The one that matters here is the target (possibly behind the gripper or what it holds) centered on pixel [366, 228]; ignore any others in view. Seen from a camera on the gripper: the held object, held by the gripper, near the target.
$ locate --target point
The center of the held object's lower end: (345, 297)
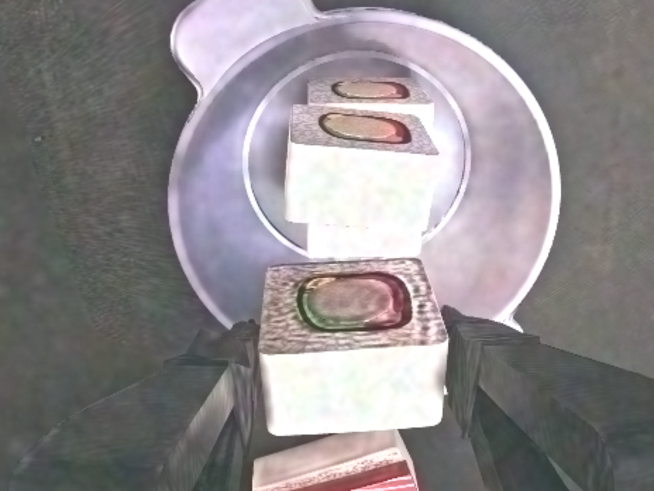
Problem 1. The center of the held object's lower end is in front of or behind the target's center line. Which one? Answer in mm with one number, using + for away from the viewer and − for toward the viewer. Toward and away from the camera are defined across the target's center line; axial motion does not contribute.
-6.2

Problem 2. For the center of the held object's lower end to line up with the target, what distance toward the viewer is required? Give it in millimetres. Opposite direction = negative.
-6.2

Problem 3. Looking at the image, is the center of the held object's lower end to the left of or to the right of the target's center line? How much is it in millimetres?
left, 9.0 mm

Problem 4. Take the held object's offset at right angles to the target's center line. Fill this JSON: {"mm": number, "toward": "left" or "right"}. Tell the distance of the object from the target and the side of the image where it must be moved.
{"mm": 9.0, "toward": "right"}

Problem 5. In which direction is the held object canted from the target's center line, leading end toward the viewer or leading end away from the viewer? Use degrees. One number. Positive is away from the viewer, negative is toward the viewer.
1

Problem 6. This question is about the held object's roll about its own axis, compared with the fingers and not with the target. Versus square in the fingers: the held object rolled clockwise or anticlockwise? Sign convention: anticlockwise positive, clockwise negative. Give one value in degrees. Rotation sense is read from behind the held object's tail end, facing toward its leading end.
1

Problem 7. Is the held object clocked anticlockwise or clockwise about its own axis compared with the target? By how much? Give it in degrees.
anticlockwise, 1 degree
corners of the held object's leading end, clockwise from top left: (268, 263), (419, 256), (416, 328), (274, 336)
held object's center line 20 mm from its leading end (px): (351, 344)
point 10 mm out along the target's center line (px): (369, 242)
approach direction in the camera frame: [-0.06, -0.45, 0.89]
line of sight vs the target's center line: 26 degrees
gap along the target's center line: 48.6 mm
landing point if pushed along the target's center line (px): (334, 215)
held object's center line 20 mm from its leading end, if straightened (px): (351, 345)
